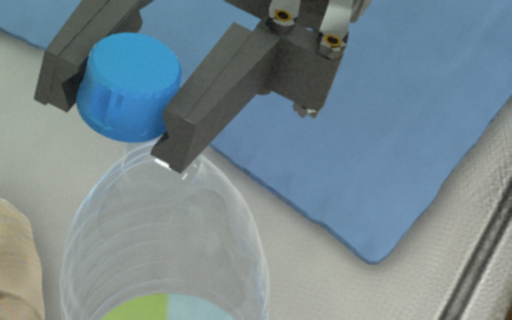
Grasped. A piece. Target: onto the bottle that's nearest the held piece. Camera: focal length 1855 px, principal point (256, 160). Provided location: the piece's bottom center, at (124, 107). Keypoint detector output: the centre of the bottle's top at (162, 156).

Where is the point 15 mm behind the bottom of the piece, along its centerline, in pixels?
(133, 75)
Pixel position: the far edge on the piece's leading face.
(121, 73)
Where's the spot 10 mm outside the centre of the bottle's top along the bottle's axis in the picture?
(161, 141)
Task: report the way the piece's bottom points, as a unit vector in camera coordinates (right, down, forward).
[-0.23, 0.69, 0.69]
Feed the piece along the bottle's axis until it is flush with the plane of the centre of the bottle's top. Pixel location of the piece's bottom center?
(125, 120)
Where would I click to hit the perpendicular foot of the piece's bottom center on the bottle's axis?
(161, 143)
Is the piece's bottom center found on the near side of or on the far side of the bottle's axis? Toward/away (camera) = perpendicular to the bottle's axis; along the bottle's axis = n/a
Far side
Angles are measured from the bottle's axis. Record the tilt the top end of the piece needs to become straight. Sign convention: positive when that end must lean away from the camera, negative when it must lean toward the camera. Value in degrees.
-15°
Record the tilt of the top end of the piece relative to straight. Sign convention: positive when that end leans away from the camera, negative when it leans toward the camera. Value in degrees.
15°
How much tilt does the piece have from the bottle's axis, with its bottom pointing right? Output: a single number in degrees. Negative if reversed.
-12
